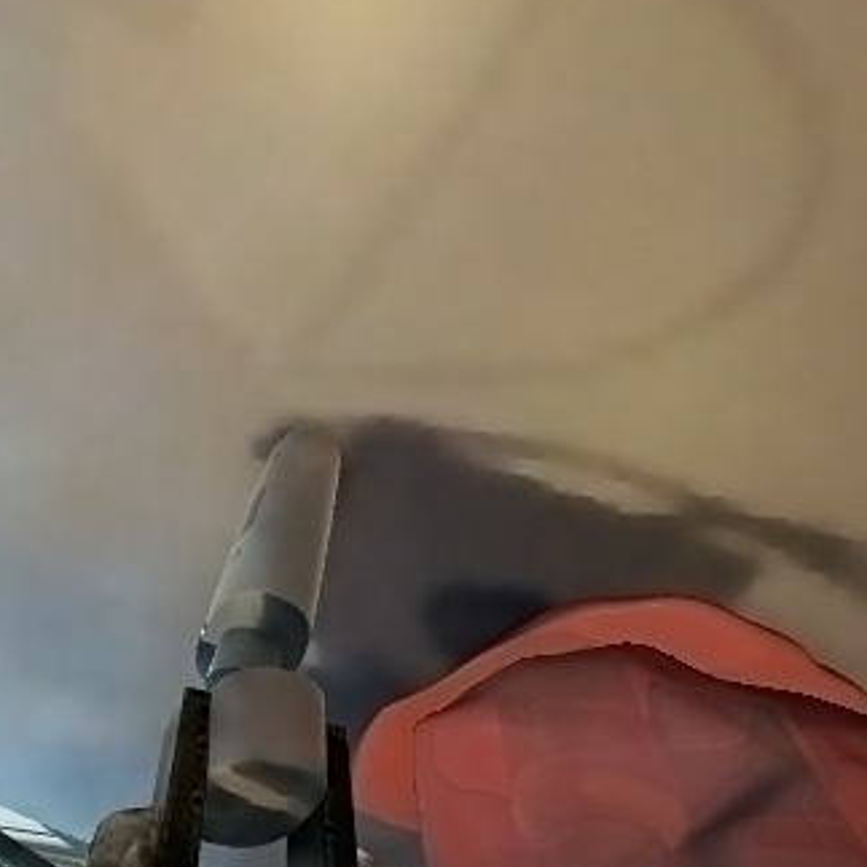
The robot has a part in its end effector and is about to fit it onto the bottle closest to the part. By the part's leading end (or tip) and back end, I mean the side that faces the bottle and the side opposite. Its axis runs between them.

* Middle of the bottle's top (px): [238, 691]
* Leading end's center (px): [253, 719]
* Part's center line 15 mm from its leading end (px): [249, 783]
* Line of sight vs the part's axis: 61°
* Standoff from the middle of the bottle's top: 9.1 mm
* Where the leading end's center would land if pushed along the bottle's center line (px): [260, 689]
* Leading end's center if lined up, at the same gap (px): [230, 721]
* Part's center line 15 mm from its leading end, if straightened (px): [238, 778]
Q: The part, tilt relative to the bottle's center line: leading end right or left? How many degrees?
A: 10° left
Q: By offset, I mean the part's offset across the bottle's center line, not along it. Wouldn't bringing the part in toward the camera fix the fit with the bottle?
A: No
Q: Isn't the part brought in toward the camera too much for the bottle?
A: Yes
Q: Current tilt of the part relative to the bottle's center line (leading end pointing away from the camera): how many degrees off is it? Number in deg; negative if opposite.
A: -5
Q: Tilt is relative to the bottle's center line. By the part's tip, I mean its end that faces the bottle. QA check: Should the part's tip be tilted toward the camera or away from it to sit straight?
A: The tip should be tilted 5° away from the camera.
